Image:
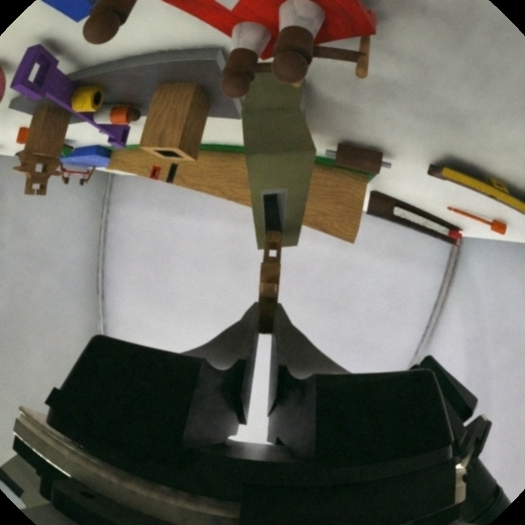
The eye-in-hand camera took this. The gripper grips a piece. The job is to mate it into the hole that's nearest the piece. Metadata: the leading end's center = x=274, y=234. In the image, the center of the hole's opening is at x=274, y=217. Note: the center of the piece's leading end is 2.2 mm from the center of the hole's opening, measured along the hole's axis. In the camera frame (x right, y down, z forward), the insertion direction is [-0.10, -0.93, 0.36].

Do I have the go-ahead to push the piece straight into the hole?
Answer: Not yet. Tilt the piece's back end 11° right, pivoting on its leading end. Shift the piece 1.5 mm right and 16.8 mm closer to the camera. Then slide it straight in.

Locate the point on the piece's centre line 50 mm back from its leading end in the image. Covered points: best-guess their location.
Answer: x=267, y=315

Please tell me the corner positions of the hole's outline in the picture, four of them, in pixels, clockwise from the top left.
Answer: x=263, y=194, x=285, y=192, x=282, y=234, x=265, y=236

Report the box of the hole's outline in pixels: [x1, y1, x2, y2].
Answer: [263, 192, 285, 236]

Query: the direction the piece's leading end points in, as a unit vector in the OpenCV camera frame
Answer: [0.09, -0.94, 0.32]

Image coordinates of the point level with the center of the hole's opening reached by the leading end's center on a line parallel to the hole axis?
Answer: x=273, y=231
